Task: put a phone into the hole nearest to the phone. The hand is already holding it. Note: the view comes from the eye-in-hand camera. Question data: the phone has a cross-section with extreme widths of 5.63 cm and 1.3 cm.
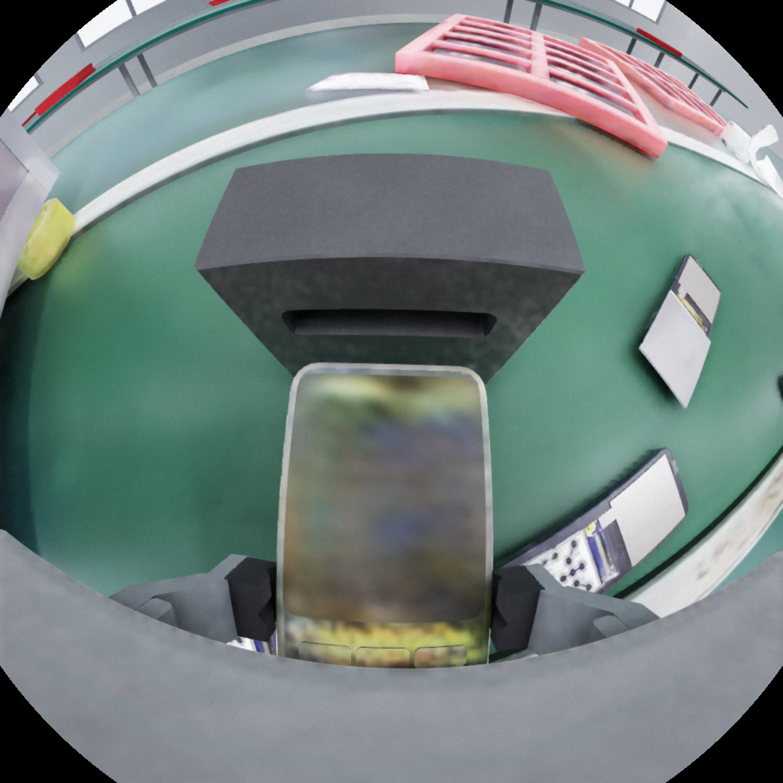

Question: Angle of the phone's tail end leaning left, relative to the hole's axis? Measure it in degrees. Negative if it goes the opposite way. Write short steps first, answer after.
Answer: Leading end at [389, 369]
50 mm back along its center line: [384, 544]
If it were straight, that would be at [384, 541]
The difference has a component of 0.5 px right
At about 3.71 px/mm, that's 0.5 / 3.71 = 0.1 mm
Its tail end leans asin(0.1 / 50) = 0° that way
Answer: 0

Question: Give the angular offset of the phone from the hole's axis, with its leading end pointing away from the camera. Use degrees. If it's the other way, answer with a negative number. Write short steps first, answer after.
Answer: If it were straight, the phone would be seen about 71° from end-on
It's seen about 65° from end-on
Its tail end leans 71 - 65 = 6° toward the camera, so its leading end points away from the camera
Answer: 6

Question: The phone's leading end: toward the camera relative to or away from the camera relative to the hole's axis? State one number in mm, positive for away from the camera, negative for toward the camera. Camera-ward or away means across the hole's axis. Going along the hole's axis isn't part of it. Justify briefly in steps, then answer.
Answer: Leading end at [389, 369], hole at [388, 323]
Gap along the axis ≈ 9.5 mm
Pushed straight in, it lands at [389, 339]
Its miss has a component of 16.5 px away from the camera
Scale that way ≈ 1.45 px/mm
Offset = 16.5 / 1.45 = 11.4 mm
Answer: 11.4

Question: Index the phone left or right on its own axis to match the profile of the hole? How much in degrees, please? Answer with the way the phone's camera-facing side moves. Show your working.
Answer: Across its leading end, its midline runs from [307, 367] to [470, 371]
Matched to the hole, that would run from [308, 368] to [470, 370]
So it's rolled about 2° right
Answer: left, 2°
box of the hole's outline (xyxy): [276, 310, 501, 338]
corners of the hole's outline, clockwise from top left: [276, 310], [501, 314], [486, 338], [293, 335]
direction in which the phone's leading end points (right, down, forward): [0.02, -0.93, 0.36]
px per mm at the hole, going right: 3.6
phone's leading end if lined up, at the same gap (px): [387, 355]
